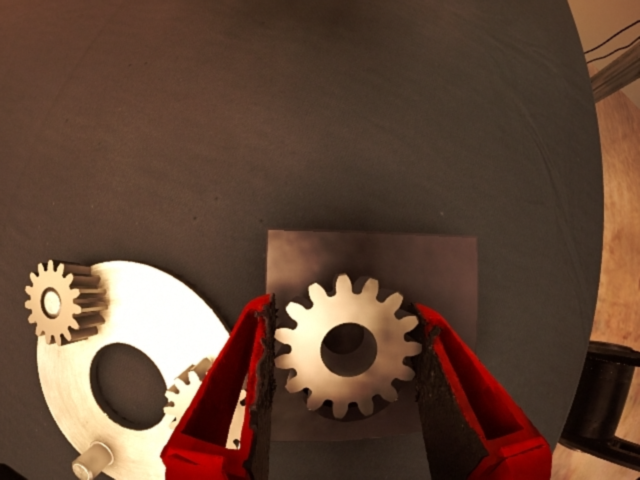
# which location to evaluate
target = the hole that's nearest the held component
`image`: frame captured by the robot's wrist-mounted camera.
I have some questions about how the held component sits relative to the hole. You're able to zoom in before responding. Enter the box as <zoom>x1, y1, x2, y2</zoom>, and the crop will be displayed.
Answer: <zoom>130, 110, 500, 480</zoom>
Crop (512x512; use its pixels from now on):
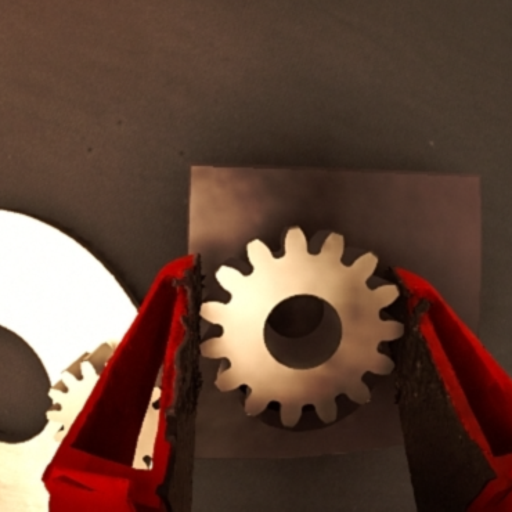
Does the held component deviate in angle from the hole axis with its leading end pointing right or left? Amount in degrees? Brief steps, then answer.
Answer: Leading end at (294, 309)
20 mm back along its center line: (300, 326)
If it were straight, that would be at (311, 324)
The difference has a component of 10.3 px left
At about 4.68 px/mm, that's 10.3 / 4.68 = 2.2 mm
Its tail end leans asin(2.2 / 20) = 6° that way, so its leading end points right
Answer: right, 6 degrees
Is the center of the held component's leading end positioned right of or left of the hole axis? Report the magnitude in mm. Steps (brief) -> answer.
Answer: Leading end at (294, 309), hole at (307, 361)
Gap along the axis ≈ 13.9 mm
Pushed straight in, it lands at (285, 302)
Its miss has a component of 22.1 px left
Scale that way ≈ 3.42 px/mm
Offset = 22.1 / 3.42 = 6.5 mm
Answer: left, 6.5 mm
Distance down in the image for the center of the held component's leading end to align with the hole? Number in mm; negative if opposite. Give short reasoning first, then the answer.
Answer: Leading end at (294, 309), hole at (307, 361)
Gap along the axis ≈ 13.9 mm
Pushed straight in, it lands at (285, 302)
Its miss has a component of 60.2 px up in the image
Scale that way ≈ 3.33 px/mm
Offset = 60.2 / 3.33 = 18.1 mm
Answer: 18.1
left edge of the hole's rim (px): (227, 363)
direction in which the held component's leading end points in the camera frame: [0.01, 0.11, 0.99]
